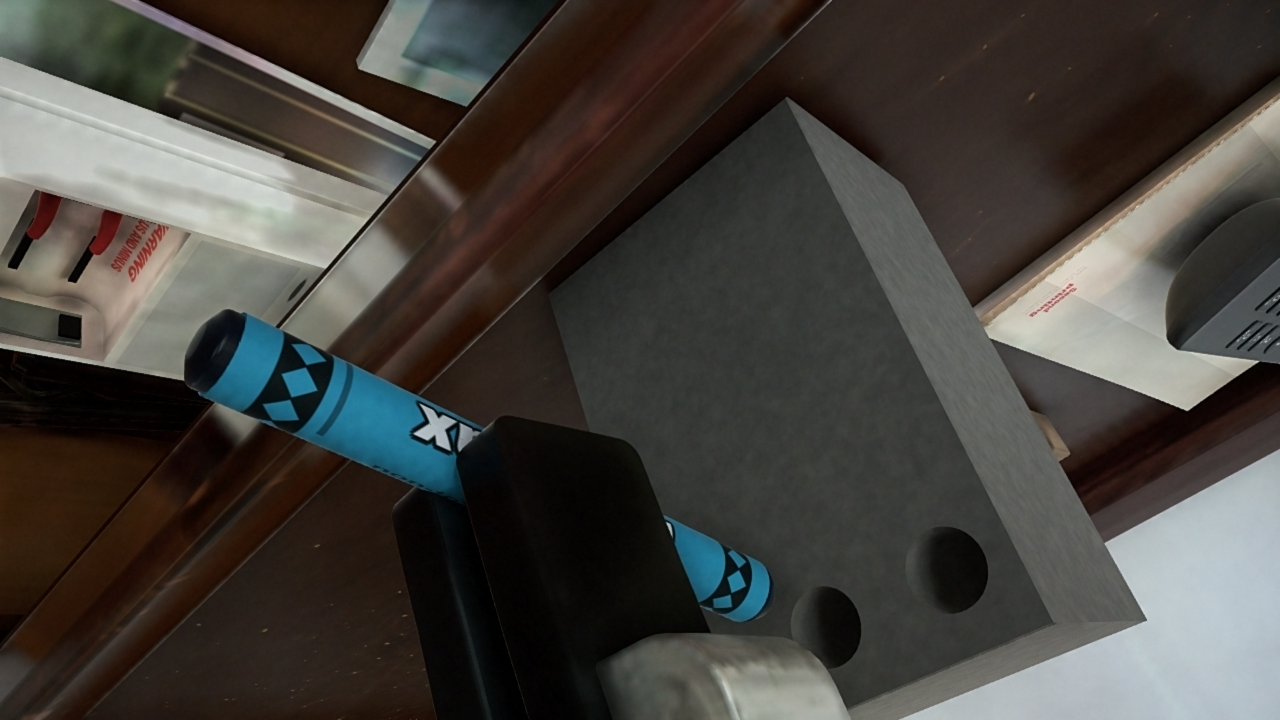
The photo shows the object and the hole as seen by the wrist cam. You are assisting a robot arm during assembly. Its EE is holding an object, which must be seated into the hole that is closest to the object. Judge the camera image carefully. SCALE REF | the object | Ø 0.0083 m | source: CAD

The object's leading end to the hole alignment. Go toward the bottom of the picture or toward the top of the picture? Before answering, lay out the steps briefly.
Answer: Leading end at (759, 596), hole at (825, 627)
Gap along the axis ≈ 17.8 mm
Pushed straight in, it lands at (826, 598)
Its miss has a component of 28.9 px toward the top of the picture
Scale that way ≈ 7.09 px/mm
Offset = 28.9 / 7.09 = 4.1 mm
=> down
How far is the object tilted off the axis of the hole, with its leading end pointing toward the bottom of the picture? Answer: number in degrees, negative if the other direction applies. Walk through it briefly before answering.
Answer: Leading end at (759, 596)
50 mm back along its center line: (449, 456)
If it were straight, that would be at (467, 591)
The difference has a component of 140.6 px toward the top of the picture
At about 10.23 px/mm, that's 140.6 / 10.23 = 13.7 mm
Its tail end leans asin(13.7 / 50) = 16° that way, so its leading end points toward the bottom of the picture
=> +16
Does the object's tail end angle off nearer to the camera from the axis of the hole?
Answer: no
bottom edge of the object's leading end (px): (755, 623)
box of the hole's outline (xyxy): [790, 586, 861, 668]
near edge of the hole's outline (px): (861, 627)
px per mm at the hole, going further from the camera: 6.1
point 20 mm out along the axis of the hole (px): (748, 629)
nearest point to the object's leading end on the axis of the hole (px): (758, 628)
